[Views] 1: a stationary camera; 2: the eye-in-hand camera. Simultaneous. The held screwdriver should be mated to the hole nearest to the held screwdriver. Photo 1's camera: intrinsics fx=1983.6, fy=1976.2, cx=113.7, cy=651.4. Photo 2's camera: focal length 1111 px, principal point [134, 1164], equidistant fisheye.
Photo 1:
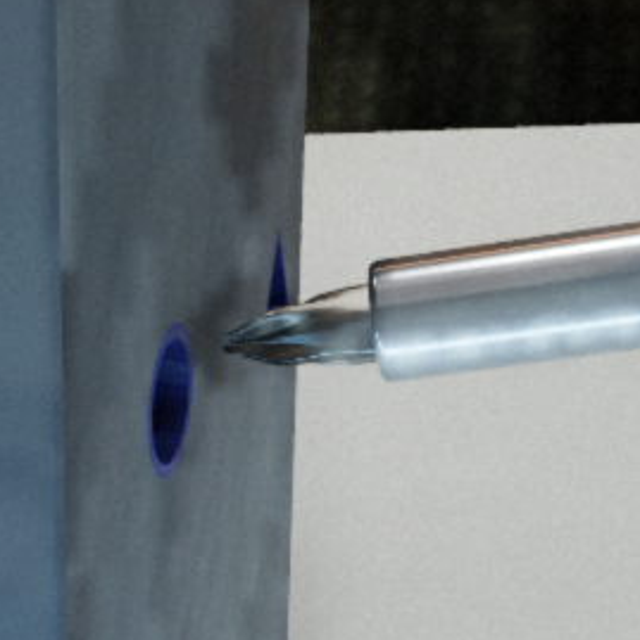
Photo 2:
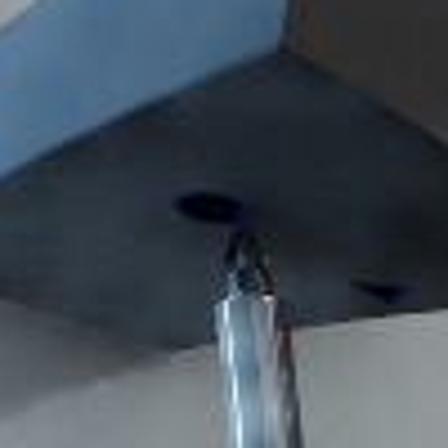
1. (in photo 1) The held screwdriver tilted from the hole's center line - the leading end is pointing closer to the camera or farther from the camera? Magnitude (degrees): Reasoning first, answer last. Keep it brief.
If it were straight, the held screwdriver would be seen about 75° from end-on
It's seen about 81° from end-on
Its back end leans 81 - 75 = 6° farther from the camera, so its leading end points closer to the camera
Answer: Closer, 6 deg

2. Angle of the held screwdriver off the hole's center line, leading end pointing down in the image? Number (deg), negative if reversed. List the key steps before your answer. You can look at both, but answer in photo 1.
Leading end at [224, 344]
30 mm back along its center line: [607, 290]
If it were straight, that would be at [606, 377]
The difference has a component of 88.6 px up in the image
At about 13.28 px/mm, that's 88.6 / 13.28 = 6.7 mm
Its back end leans asin(6.7 / 30) = 13° that way, so its leading end points down in the image
Answer: 13
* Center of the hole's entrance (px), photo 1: [171, 401]
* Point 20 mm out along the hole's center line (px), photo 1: [416, 425]
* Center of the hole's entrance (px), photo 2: [214, 209]
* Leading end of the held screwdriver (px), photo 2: [242, 229]
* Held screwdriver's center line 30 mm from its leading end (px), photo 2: [264, 418]
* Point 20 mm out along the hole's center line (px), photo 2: [193, 328]
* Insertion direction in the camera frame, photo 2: [0.15, -0.89, -0.42]
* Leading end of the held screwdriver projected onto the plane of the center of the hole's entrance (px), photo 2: [246, 207]
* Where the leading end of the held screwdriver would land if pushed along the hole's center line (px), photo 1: [178, 340]

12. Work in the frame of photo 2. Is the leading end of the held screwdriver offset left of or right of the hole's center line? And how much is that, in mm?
Right, 4.2 mm

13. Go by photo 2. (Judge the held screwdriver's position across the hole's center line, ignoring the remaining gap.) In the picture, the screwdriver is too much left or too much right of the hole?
Too much right

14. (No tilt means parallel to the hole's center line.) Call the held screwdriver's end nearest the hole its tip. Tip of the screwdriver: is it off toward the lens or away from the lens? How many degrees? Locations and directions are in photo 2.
Away from the lens, 3°

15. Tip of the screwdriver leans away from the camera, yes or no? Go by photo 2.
Yes
